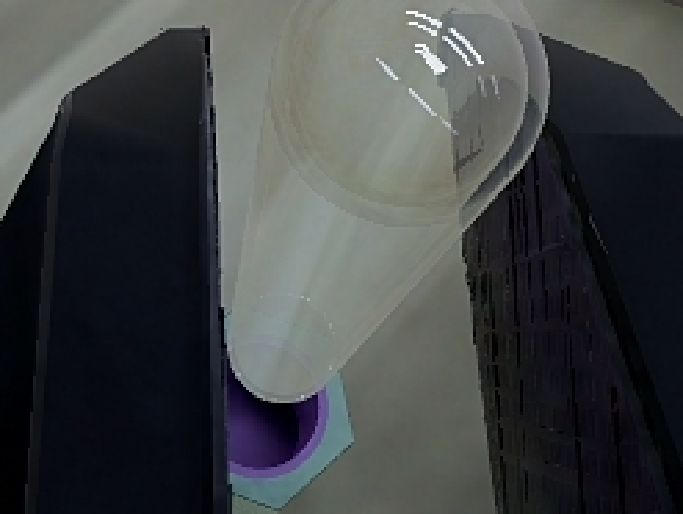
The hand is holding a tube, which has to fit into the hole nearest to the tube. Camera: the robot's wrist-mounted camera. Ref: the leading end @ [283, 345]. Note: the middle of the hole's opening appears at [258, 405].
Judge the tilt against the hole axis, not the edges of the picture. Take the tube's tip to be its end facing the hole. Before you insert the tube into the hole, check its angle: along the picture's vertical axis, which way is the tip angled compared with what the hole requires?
Up
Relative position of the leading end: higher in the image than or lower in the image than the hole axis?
higher
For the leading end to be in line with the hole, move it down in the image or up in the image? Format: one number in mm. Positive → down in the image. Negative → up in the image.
7.4
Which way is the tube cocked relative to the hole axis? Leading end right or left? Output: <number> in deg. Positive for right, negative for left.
1
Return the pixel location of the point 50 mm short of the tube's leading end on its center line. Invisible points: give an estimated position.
[303, 302]
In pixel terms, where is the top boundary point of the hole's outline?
[257, 343]
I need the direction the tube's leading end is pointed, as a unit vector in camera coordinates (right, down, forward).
[0.03, 0.34, 0.94]
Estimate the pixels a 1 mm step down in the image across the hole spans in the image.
7.7
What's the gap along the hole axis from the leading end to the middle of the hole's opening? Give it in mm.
Unclear when looking along the axis: probably 0 to 9 mm. A side view would help.
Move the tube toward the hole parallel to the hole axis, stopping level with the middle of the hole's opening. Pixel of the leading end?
[281, 348]
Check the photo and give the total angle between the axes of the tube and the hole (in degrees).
3 degrees
